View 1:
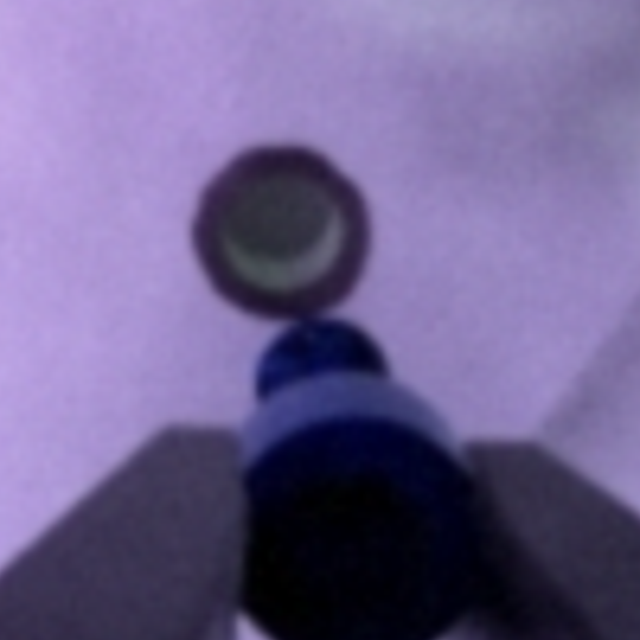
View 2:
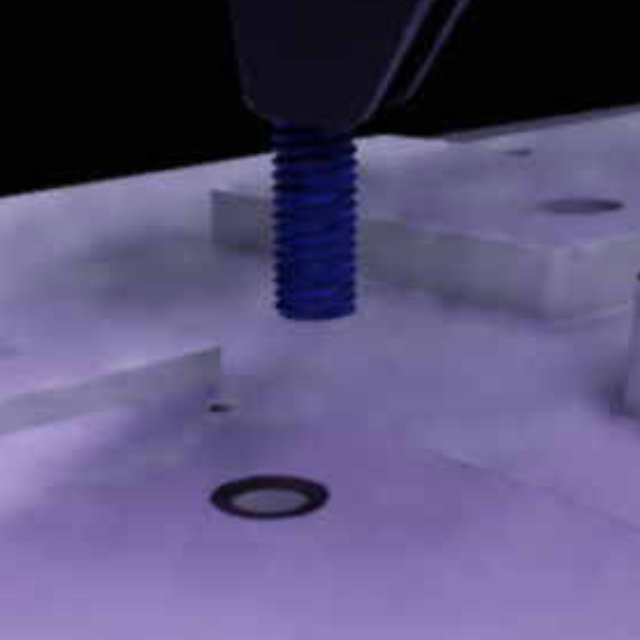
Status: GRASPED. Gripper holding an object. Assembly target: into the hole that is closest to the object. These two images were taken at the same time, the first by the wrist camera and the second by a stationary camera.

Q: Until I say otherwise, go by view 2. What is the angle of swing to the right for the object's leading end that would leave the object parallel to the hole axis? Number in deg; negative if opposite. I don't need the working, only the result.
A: -0.8
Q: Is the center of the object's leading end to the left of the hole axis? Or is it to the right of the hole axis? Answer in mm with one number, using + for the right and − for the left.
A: 4.7
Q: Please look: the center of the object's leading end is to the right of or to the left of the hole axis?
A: Right
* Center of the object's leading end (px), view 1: (322, 379)
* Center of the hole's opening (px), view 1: (281, 234)
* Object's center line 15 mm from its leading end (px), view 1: (337, 458)
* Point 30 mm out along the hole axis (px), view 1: (305, 354)
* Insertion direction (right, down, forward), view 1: [0.00, -0.11, 0.99]
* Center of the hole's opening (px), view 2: (269, 496)
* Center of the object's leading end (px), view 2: (314, 310)
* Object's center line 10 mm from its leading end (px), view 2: (314, 210)
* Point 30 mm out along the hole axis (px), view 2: (267, 216)
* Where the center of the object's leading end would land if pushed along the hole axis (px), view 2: (313, 494)
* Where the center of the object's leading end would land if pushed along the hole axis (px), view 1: (303, 295)
